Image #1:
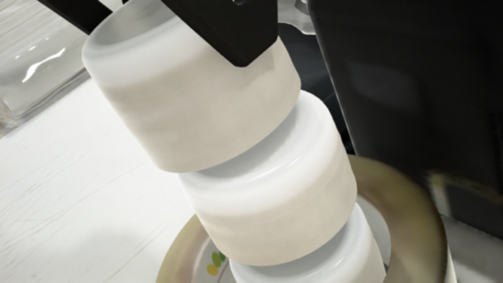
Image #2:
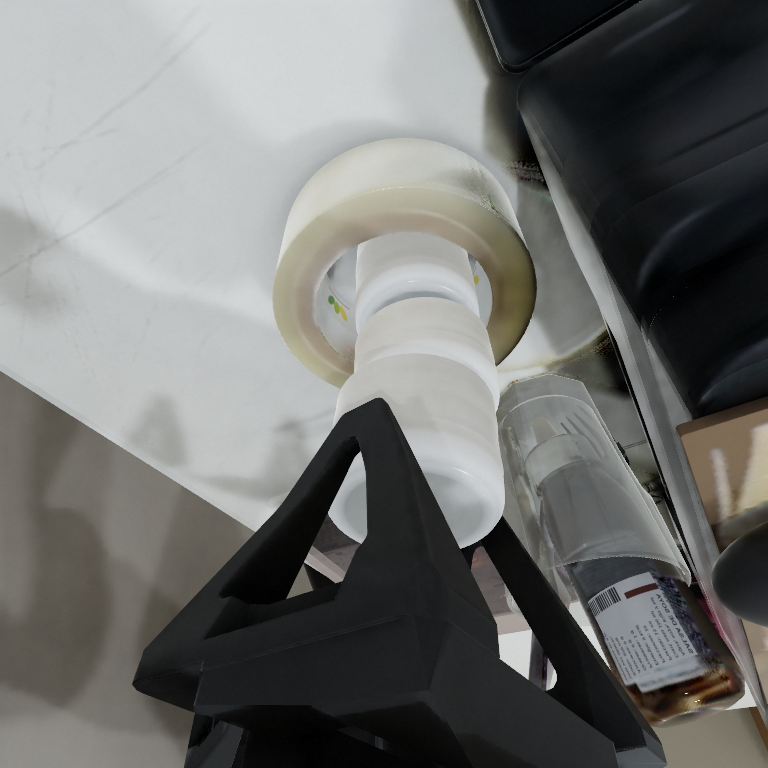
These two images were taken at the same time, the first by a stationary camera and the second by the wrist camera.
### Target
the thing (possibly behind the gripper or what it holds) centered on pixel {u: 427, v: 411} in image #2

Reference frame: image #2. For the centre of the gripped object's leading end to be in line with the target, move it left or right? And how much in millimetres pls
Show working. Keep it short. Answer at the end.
Leading end at [415, 413], target at [427, 411]
Gap along the axis ≈ 6.2 mm
Pushed straight on, it lands at [414, 399]
Its miss has a component of 12.6 px left
Scale that way ≈ 2.83 px/mm
Offset = 12.6 / 2.83 = 4.5 mm
Answer: right, 4.5 mm
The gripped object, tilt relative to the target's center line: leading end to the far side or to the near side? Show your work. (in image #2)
Leading end at [415, 413]
10 mm back along its center line: [414, 435]
If it were straight, that would be at [416, 436]
The difference has a component of 1.0 px to the near side
At about 1.9 px/mm, that's 1.0 / 1.9 = 0.5 mm
Its back end leans asin(0.5 / 10) = 3° that way, so its leading end points to the far side
Answer: far side
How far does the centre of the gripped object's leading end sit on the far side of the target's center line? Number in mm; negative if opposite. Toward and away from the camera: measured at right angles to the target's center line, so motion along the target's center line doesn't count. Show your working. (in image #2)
Image #2: leading end at [415, 413], target at [427, 411]
Image #1: leading end at [222, 113], target at [247, 132]
Let g be the gap along the axis, d the offset away from image #2's camera, and s the offset to the right in image #2
s ≈ -4.4 mm
In image #2 it looks 0.2 mm out along the axis: 0.76 g + 0.65 d + 0.01 s = 0.2
In image #1 it looks 8.9 mm out along the axis: 0.84 g - 0.54 d = 8.9
Solving: g = 6.2 mm, d = -6.9 mm
Answer: -6.9
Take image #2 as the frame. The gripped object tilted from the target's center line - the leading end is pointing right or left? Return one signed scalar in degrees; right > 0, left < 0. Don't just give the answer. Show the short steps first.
Leading end at [415, 413]
10 mm back along its center line: [414, 435]
If it were straight, that would be at [416, 436]
The difference has a component of 2.0 px left
At about 3.06 px/mm, that's 2.0 / 3.06 = 0.7 mm
Its back end leans asin(0.7 / 10) = 4° that way, so its leading end points right
Answer: 4
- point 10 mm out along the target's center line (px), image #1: [235, 107]
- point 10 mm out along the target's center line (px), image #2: [429, 433]
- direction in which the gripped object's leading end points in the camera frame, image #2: [0.06, -0.69, 0.72]
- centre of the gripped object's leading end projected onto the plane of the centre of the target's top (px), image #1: [229, 128]
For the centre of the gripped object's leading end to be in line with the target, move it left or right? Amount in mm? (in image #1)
right, 4.4 mm
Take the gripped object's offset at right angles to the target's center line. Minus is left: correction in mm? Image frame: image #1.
4.4 mm
